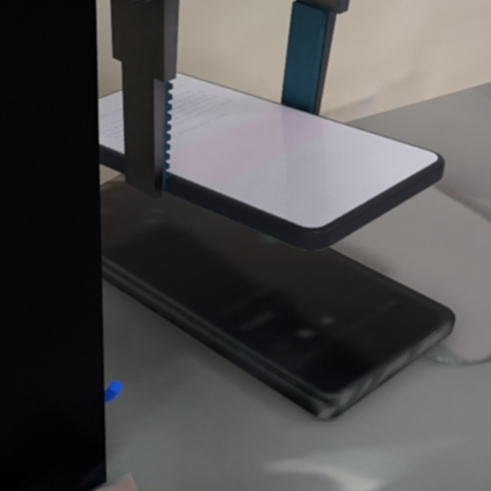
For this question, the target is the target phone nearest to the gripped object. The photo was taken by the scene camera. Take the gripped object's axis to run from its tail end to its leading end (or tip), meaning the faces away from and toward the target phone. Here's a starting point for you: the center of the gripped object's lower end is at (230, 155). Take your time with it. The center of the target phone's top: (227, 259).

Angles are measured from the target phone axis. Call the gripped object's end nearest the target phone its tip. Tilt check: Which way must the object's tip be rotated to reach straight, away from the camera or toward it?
The tip must be rotated 3.3° away from the camera.
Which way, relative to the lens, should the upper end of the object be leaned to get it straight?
Toward the lens
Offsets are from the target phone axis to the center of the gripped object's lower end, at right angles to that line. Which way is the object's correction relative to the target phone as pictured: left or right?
Right
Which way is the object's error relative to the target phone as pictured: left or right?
Left
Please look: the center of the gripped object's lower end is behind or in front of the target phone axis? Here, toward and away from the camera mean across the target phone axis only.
behind
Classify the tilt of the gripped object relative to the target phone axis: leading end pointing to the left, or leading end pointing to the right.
right
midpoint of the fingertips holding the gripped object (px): (226, 148)
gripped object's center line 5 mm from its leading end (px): (230, 144)
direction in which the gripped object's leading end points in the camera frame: [0.06, 0.83, 0.55]
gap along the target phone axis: 43.4 mm
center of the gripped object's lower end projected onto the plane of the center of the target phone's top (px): (225, 245)
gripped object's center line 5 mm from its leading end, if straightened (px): (231, 144)
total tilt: 5.1 deg
